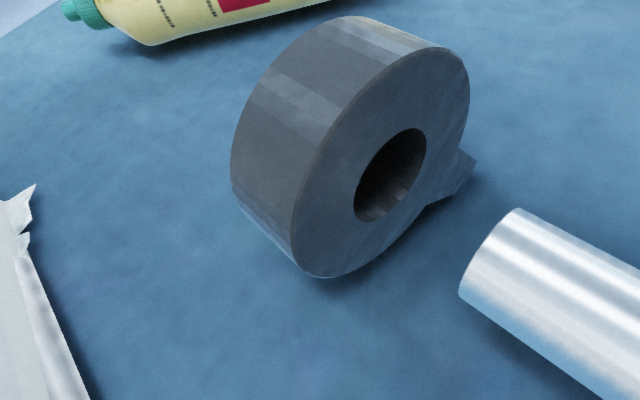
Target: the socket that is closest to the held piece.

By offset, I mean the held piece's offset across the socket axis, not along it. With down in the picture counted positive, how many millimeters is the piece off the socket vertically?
2.4 mm

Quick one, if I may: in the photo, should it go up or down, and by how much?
Up, 2.4 mm

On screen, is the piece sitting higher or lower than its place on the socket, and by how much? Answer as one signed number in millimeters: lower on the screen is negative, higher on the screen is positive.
-2.4 mm

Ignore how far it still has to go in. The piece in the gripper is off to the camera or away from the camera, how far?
Away from the camera, 10.7 mm.

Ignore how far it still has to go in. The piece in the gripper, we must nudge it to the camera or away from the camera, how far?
To the camera, 10.7 mm.

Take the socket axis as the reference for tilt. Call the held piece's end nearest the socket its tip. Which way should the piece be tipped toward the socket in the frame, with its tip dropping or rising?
rising
